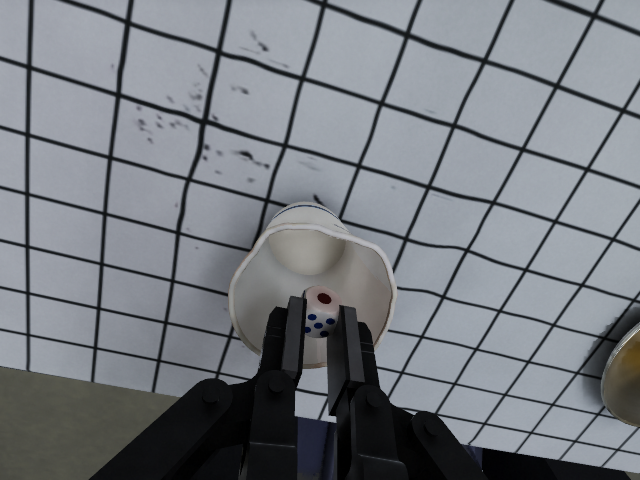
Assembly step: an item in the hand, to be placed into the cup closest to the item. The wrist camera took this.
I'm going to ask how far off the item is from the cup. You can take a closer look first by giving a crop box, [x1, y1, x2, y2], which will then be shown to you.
[190, 150, 470, 430]
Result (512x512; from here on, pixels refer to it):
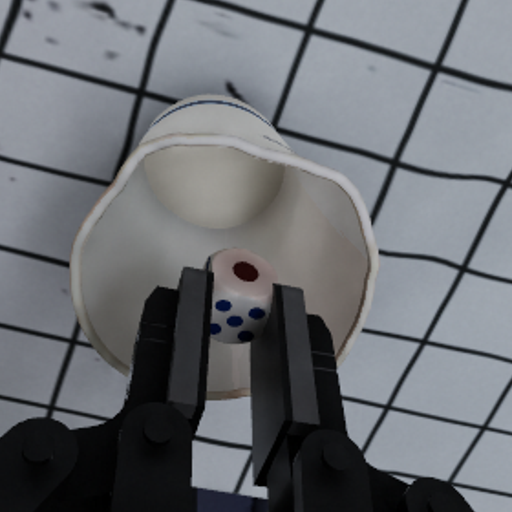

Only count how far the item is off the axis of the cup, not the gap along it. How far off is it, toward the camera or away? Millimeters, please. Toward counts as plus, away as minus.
+4.0 mm

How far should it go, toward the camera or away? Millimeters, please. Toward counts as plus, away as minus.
-4.0 mm

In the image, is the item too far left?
No

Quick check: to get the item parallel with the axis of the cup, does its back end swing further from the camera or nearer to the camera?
nearer

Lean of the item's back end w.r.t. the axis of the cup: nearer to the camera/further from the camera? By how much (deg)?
further, 10°

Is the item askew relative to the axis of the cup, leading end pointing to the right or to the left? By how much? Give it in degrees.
right, 3°

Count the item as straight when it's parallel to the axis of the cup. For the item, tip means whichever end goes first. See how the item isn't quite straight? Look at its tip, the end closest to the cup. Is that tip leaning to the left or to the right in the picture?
Right

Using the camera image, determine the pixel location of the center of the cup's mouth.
[231, 280]

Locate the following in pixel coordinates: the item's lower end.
[235, 271]

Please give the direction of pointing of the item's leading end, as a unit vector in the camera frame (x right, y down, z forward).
[0.01, -0.56, 0.83]

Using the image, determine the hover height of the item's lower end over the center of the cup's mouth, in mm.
2.5 mm

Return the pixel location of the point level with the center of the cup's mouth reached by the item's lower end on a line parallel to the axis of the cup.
[235, 265]

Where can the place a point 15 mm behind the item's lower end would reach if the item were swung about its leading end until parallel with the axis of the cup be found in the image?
[238, 309]
